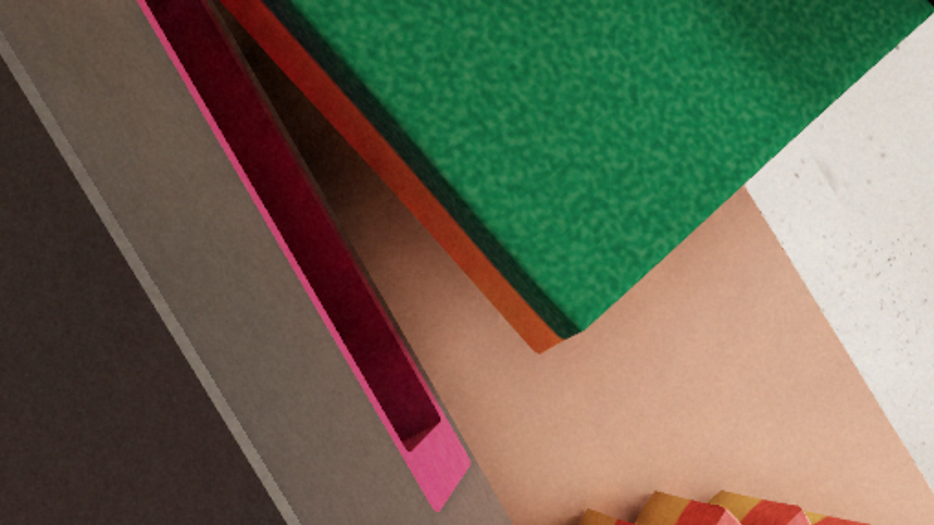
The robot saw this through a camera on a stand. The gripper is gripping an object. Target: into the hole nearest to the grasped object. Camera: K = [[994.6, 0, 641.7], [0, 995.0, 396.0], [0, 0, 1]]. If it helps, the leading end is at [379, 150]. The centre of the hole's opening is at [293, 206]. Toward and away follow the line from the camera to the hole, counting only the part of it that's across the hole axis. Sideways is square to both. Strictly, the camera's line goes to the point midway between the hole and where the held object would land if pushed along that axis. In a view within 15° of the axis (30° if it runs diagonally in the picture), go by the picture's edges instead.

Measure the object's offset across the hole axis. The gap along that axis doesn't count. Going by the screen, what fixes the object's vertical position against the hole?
Bring it lower

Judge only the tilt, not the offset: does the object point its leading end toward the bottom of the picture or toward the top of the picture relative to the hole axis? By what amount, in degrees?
down, 7°

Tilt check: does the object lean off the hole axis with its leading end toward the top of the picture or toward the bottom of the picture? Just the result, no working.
down

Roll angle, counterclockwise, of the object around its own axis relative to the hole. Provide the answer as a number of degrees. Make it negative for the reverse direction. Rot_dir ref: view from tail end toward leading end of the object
-1

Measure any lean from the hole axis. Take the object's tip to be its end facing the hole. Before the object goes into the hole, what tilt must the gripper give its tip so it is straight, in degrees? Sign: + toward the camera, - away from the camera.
-28°
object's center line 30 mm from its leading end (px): [545, 27]
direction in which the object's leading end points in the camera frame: [-0.68, 0.65, -0.33]
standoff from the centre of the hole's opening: 13.3 mm
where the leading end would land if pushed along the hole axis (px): [290, 200]
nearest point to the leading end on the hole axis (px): [382, 156]
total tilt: 28°
